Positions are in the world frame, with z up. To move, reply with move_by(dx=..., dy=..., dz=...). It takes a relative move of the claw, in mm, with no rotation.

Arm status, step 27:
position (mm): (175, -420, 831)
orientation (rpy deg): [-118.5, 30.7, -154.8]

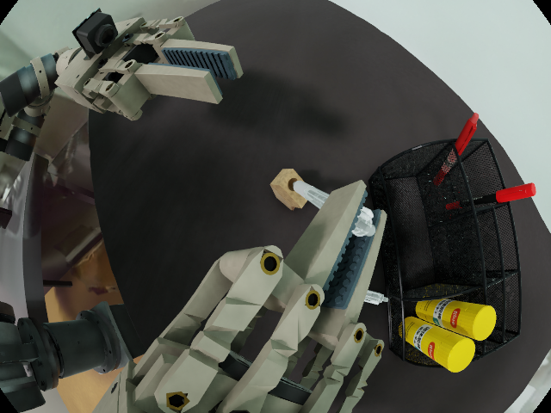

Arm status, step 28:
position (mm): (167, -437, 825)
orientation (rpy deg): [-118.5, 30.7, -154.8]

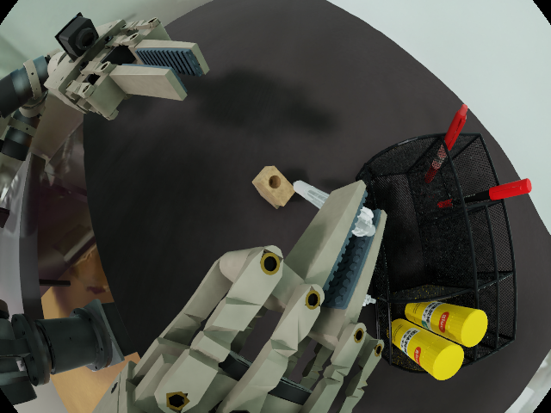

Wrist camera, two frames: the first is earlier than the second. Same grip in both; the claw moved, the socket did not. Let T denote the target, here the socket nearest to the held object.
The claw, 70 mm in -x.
move_by(dx=-70, dy=0, dz=0)

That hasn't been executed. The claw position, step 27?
(175, -420, 831)

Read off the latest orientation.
[-118.5, 30.7, -154.8]
